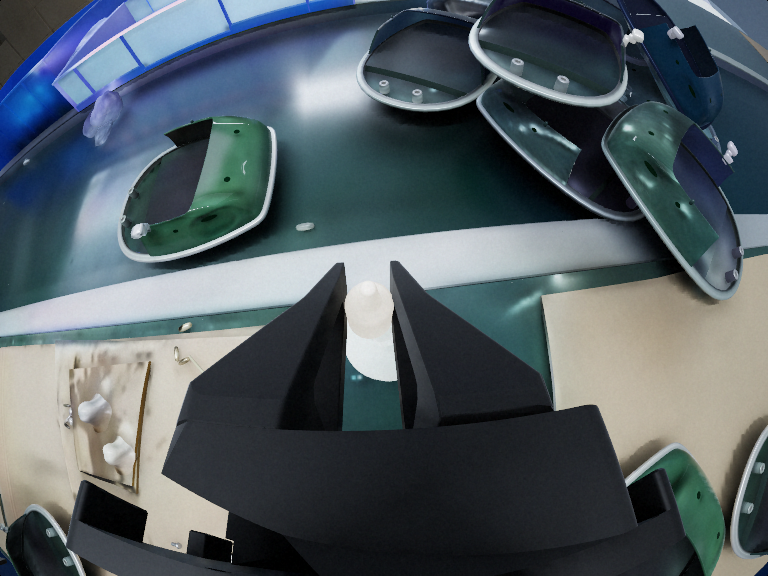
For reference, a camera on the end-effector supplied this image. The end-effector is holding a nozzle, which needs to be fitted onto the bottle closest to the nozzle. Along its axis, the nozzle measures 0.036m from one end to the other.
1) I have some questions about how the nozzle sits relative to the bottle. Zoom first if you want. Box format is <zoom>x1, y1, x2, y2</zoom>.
<zoom>300, 240, 400, 340</zoom>
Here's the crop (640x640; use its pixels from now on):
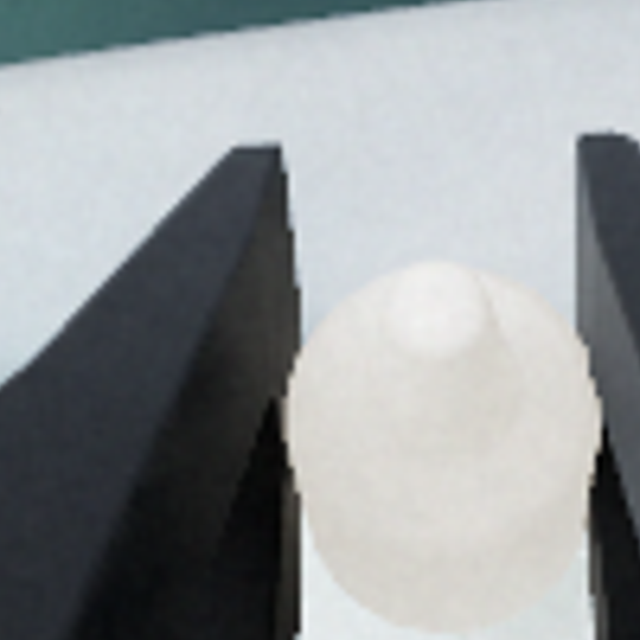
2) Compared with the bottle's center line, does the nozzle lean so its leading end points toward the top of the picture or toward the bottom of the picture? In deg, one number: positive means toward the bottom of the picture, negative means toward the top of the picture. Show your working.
Leading end at (447, 493)
30 mm back along its center line: (422, 337)
If it were straight, that would be at (368, 351)
The difference has a component of 13.6 px toward the top of the picture
At about 20.91 px/mm, that's 13.6 / 20.91 = 0.7 mm
Its top leans asin(0.7 / 30) = 1° that way, so its leading end points toward the bottom of the picture
Final answer: 1
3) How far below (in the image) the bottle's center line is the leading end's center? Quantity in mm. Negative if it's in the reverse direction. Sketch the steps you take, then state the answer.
Leading end at (447, 493), bottle at (520, 563)
Gap along the axis ≈ 22.4 mm
Pushed straight on, it lands at (486, 562)
Its miss has a component of 1.4 px toward the top of the picture
Scale that way ≈ 14.09 px/mm
Offset = 1.4 / 14.09 = 0.1 mm
Final answer: -0.1
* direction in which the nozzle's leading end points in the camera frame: [0.00, 0.32, 0.95]
